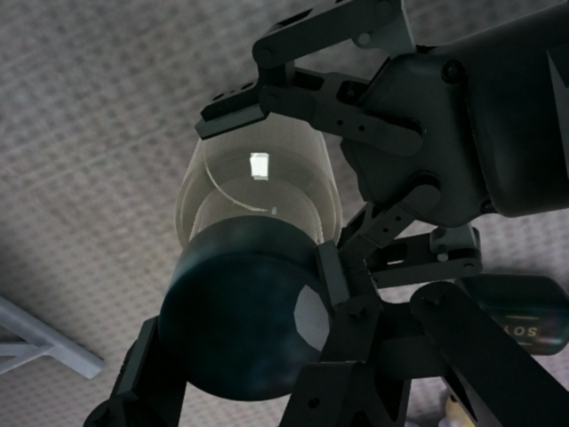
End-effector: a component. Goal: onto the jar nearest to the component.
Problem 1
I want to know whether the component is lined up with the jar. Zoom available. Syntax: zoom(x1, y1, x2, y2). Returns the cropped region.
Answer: zoom(50, 117, 360, 427)
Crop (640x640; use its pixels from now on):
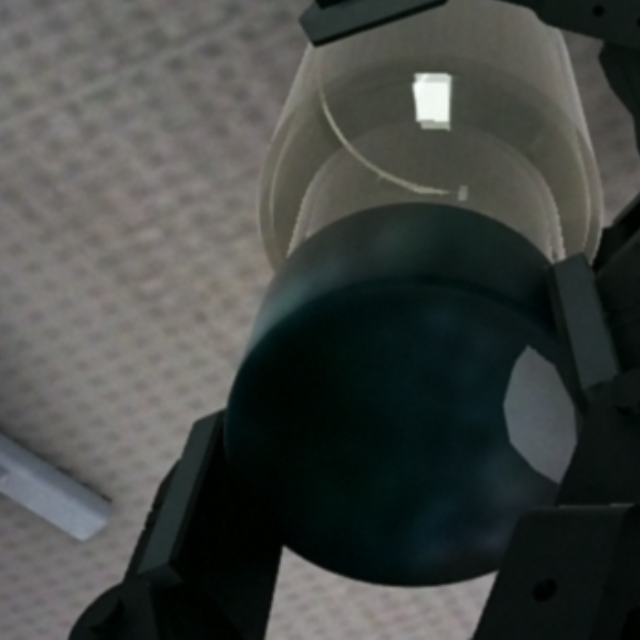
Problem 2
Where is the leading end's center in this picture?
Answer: [418, 350]
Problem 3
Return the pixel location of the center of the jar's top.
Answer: [425, 315]
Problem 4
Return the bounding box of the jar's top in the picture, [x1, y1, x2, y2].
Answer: [277, 187, 571, 425]
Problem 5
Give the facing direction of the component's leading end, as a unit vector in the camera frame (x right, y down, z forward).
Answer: [-0.04, -0.40, 0.92]
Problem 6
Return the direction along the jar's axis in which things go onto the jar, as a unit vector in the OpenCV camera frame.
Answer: [-0.02, -0.50, 0.86]
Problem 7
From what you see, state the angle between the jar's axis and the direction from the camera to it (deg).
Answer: 37.2
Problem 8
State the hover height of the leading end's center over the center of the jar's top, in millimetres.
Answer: 6.0
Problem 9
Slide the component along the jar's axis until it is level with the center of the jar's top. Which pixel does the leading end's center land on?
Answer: [419, 329]
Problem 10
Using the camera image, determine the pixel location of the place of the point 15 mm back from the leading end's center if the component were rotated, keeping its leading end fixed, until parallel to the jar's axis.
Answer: [414, 406]
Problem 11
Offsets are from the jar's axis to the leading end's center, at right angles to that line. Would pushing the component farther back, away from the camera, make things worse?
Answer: Yes
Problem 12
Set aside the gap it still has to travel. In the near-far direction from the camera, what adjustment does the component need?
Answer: Move it nearer the camera.
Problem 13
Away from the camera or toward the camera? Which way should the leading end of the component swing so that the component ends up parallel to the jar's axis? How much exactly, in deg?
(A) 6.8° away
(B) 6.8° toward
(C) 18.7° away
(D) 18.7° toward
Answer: B
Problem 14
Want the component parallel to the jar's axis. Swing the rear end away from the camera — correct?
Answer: Yes
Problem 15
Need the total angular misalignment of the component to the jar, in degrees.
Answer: 6.9
